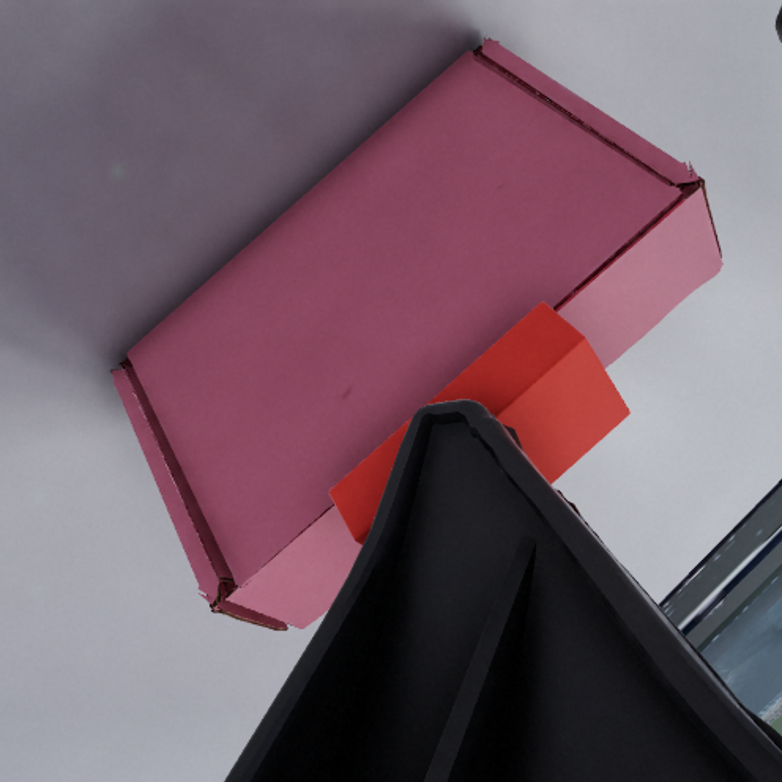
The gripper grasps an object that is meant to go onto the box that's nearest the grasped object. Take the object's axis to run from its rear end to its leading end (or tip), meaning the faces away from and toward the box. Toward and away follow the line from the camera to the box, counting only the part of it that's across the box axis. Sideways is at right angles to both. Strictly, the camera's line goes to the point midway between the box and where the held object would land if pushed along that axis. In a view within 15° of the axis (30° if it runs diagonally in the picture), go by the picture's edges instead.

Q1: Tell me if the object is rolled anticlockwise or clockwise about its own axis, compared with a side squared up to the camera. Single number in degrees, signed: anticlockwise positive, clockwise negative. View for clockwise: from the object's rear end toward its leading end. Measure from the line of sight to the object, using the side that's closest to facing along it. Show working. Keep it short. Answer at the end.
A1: Across its leading end, its midline runs from (368, 519) to (568, 340)
Square to the camera, that would run from (363, 516) to (571, 345)
So it's rolled about 3° anticlockwise
Answer: +3

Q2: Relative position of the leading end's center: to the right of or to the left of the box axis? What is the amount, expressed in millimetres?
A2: 4.4 mm left

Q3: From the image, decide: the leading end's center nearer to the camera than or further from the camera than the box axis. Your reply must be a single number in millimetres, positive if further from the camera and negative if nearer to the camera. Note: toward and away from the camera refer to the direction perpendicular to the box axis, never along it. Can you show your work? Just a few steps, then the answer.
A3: Leading end at (468, 430), box at (490, 421)
Gap along the axis ≈ 8.7 mm
Pushed straight on, it lands at (446, 403)
Its miss has a component of 41.0 px nearer to the camera
Scale that way ≈ 3.31 px/mm
Offset = 41.0 / 3.31 = 12.4 mm
Answer: -12.4

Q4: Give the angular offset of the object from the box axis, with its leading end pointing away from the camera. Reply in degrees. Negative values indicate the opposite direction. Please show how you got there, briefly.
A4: If it were straight, the object would be seen about 50° from end-on
It's seen about 46° from end-on
Its rear end leans 50 - 46 = 4° nearer to the camera, so its leading end points further from the camera
Answer: +4

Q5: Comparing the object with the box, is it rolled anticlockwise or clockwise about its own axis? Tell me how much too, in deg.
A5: 0°

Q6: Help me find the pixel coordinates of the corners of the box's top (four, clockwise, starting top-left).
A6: (220, 602), (703, 176), (725, 262), (305, 633)

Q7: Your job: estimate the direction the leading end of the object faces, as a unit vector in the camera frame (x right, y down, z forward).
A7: [-0.51, -0.57, 0.64]

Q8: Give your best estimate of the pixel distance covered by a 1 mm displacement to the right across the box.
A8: 4.8

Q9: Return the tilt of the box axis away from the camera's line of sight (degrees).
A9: 50

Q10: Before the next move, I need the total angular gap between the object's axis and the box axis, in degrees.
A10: 3
